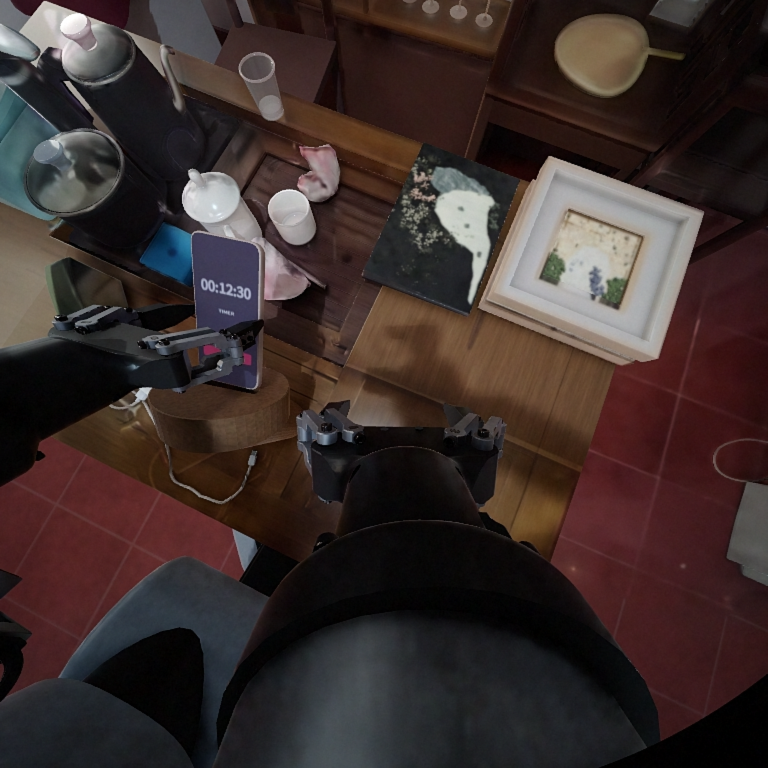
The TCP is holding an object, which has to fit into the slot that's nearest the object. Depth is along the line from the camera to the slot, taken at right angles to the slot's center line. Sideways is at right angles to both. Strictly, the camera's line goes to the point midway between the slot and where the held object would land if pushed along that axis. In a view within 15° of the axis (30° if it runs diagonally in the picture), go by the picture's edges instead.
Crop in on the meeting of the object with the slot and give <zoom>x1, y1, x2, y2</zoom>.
<zoom>110, 180, 360, 430</zoom>
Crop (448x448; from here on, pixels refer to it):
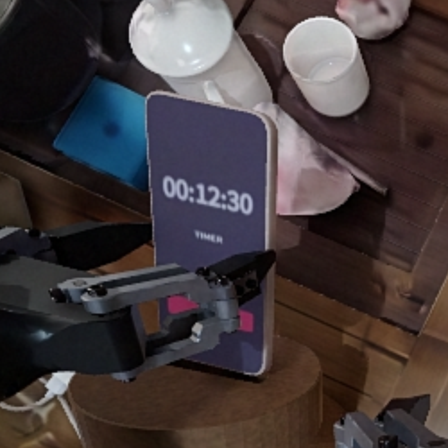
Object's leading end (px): (216, 365)
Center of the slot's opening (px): (210, 368)
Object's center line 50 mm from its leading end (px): (215, 294)
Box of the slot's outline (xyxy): [148, 354, 270, 384]
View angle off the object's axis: 67°
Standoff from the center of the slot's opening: 3.8 mm
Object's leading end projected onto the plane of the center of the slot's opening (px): (217, 370)
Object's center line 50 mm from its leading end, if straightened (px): (208, 295)
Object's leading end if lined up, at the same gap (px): (209, 363)

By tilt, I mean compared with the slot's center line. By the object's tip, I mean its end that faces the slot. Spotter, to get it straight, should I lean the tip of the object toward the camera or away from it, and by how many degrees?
Away from the camera, 3°

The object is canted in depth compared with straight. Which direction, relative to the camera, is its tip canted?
Toward the camera

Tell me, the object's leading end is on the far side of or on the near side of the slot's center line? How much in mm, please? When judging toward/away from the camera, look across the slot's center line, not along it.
Can't tell exactly from this view: somewhere between 12.0 mm to the near side and 0.0 mm. I'd look again from closer, or from another side.

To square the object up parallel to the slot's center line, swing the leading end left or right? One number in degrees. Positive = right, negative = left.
4

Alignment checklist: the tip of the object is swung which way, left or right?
left
